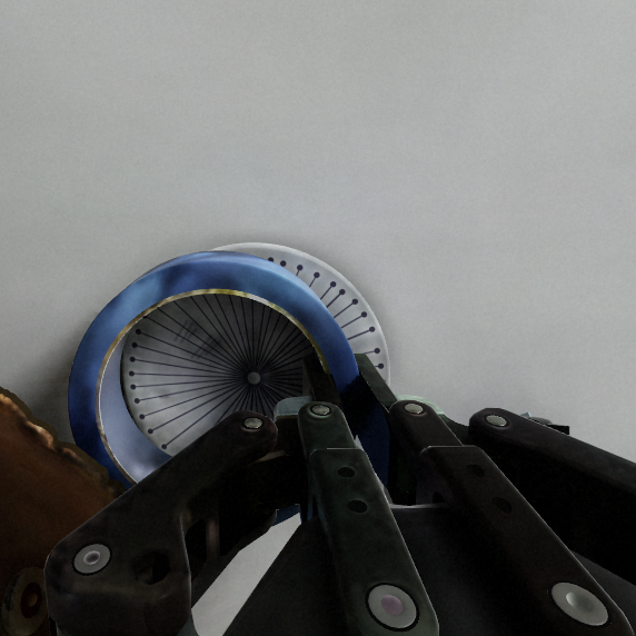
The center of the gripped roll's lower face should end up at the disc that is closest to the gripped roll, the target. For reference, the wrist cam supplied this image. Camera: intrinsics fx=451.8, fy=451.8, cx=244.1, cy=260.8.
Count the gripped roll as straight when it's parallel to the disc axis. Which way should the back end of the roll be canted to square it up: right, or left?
It should be canted left.
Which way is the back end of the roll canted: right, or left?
It's canted right.
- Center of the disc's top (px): (253, 378)
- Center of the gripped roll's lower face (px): (218, 376)
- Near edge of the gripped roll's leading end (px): (245, 253)
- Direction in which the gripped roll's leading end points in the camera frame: [-0.01, -0.15, 0.99]
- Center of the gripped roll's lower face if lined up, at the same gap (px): (252, 383)
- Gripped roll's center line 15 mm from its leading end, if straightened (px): (212, 394)
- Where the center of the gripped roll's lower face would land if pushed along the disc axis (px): (220, 371)
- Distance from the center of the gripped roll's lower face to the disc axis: 13 mm
